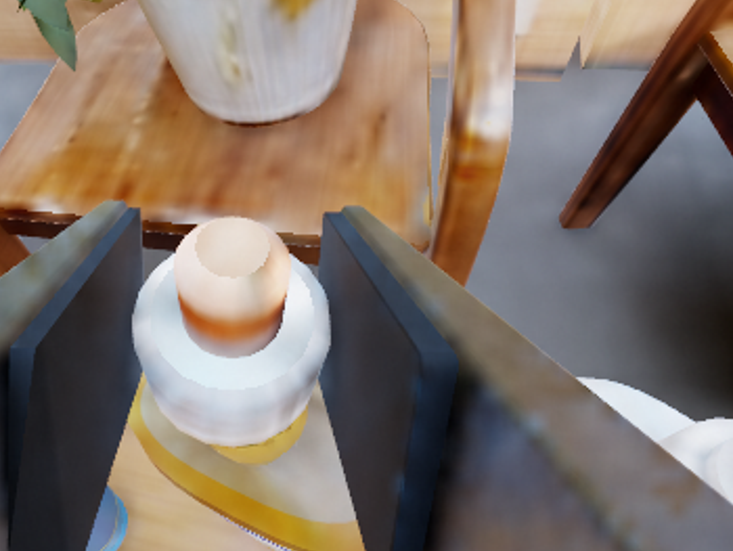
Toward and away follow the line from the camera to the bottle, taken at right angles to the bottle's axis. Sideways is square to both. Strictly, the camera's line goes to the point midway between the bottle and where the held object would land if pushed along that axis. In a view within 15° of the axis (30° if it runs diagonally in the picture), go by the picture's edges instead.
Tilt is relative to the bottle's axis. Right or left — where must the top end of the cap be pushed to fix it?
It must be pushed to the left.

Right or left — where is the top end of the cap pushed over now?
It is pushed over to the right.

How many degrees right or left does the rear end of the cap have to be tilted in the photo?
10° left.
